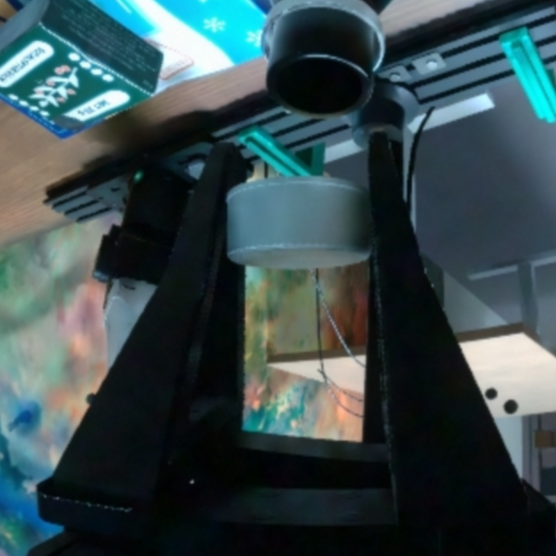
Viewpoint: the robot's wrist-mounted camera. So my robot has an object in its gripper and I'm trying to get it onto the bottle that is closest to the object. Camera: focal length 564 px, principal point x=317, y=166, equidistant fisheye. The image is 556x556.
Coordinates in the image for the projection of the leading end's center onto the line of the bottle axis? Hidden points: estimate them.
x=311, y=181
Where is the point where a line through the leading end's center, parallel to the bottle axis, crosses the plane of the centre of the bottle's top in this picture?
x=306, y=105
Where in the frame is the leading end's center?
x=298, y=196
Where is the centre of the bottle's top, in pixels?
x=319, y=87
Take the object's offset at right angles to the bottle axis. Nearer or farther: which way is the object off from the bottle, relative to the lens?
Farther
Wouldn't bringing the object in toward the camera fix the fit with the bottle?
Yes
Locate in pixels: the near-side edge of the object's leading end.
x=301, y=175
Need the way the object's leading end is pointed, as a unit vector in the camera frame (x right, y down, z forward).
[-0.02, -0.95, 0.31]
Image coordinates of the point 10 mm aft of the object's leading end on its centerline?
x=298, y=242
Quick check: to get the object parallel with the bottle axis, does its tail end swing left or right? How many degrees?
left, 6°
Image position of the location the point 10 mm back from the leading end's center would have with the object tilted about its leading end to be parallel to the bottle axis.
x=294, y=238
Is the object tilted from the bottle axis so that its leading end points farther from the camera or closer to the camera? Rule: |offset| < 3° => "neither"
closer
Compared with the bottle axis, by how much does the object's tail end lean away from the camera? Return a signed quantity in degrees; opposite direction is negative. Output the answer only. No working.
13
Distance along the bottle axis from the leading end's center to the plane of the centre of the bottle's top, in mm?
24.8 mm
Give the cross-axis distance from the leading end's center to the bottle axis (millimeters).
7.3 mm
